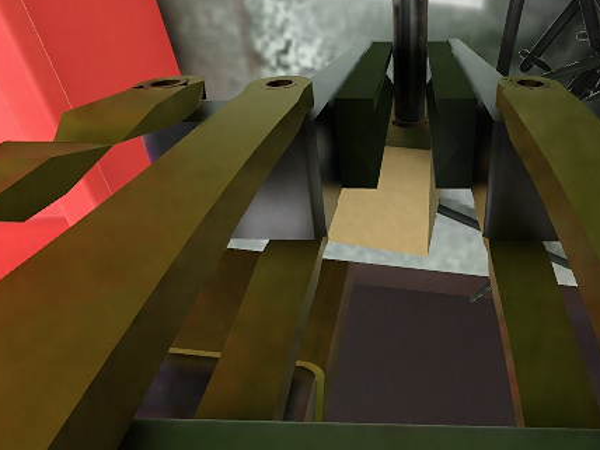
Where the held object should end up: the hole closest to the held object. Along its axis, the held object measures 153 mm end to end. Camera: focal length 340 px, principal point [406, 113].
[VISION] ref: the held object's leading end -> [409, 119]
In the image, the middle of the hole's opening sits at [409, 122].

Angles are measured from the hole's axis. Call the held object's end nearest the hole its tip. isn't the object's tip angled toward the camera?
no

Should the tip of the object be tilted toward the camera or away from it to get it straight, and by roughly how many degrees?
Toward the camera, 3°
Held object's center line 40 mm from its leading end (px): [410, 15]
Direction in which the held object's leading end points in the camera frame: [0.00, 0.91, 0.41]
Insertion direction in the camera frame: [0.00, 0.94, 0.35]
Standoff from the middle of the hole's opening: 2 mm
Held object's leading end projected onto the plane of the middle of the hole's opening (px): [409, 123]
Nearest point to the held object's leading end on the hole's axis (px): [409, 117]
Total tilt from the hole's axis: 3°
